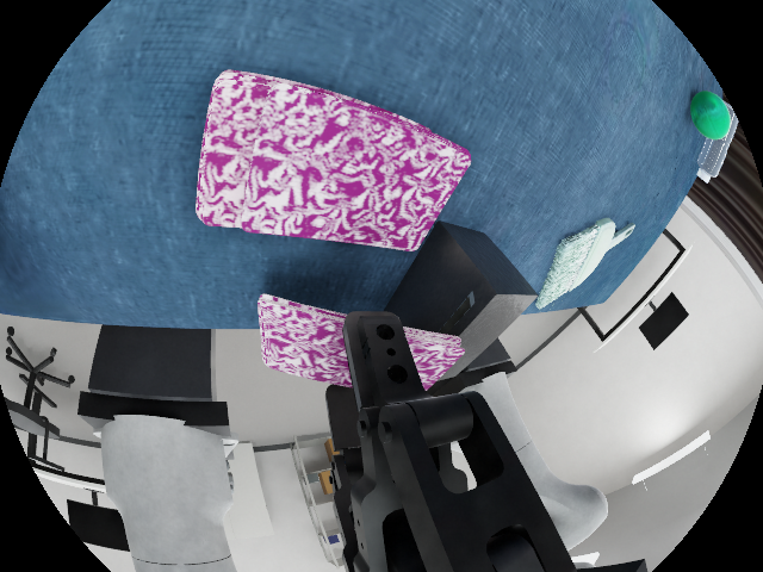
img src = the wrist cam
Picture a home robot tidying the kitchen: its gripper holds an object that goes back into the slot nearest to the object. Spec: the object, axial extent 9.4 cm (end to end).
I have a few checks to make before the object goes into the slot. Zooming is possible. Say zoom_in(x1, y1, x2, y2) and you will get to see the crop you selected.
zoom_in(170, 152, 590, 572)
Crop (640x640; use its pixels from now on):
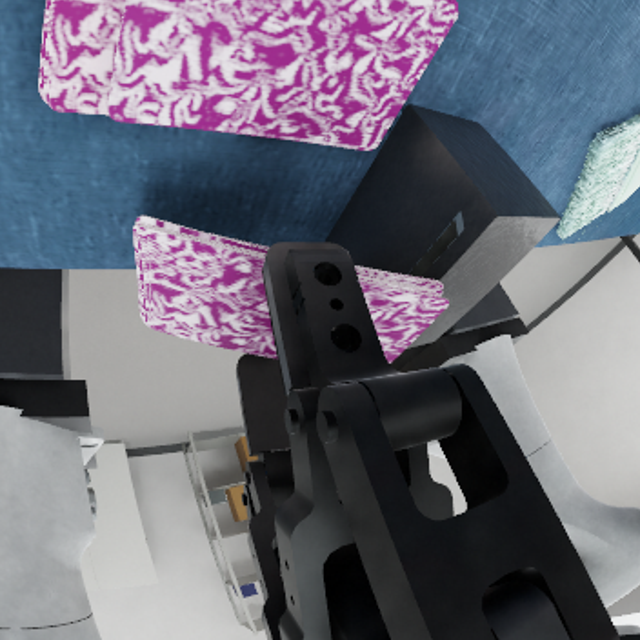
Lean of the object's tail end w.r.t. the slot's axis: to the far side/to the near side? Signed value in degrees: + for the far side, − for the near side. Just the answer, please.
+18
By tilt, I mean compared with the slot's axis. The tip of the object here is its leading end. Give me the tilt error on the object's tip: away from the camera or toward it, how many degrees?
Toward the camera, 18°
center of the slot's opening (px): (408, 282)
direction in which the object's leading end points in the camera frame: [0.96, 0.23, 0.15]
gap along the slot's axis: 3.3 mm
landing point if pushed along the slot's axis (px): (420, 337)
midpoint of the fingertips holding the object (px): (281, 322)
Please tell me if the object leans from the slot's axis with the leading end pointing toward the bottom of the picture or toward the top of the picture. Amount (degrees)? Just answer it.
17° down
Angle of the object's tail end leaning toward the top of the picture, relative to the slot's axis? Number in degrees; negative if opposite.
+17
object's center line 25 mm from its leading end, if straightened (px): (353, 351)
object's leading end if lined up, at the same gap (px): (401, 283)
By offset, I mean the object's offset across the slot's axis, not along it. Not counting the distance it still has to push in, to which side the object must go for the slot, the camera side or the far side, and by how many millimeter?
To the far side, 1.6 mm.
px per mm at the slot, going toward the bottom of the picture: 2.8
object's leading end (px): (413, 338)
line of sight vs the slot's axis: 47°
